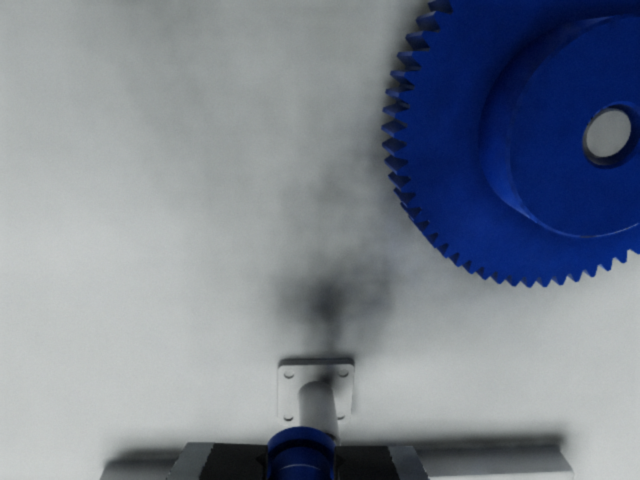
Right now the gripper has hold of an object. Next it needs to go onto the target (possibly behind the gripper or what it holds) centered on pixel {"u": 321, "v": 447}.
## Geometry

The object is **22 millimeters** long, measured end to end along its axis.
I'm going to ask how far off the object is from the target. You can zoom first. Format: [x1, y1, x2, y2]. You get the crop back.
[230, 350, 360, 480]
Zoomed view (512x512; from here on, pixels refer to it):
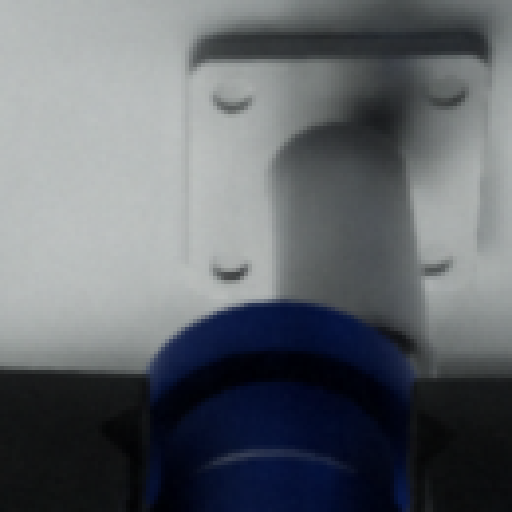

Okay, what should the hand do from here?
Swing the object's rear end 4 degrees to the right, pivoting on its leading end. Move the object 4 mm to the right. Then guide it straight on.

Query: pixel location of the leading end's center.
(280, 408)

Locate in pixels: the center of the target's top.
(358, 382)

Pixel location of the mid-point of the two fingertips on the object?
(277, 503)

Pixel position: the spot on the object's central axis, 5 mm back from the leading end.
(277, 491)

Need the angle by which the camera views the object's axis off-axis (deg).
46

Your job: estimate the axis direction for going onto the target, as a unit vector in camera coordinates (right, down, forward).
[-0.08, -0.37, 0.93]

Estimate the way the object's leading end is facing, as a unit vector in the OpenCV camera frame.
[-0.01, -0.35, 0.94]

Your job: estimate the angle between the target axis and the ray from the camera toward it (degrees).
47

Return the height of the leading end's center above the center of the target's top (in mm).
1

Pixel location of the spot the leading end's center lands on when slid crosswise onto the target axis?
(360, 404)
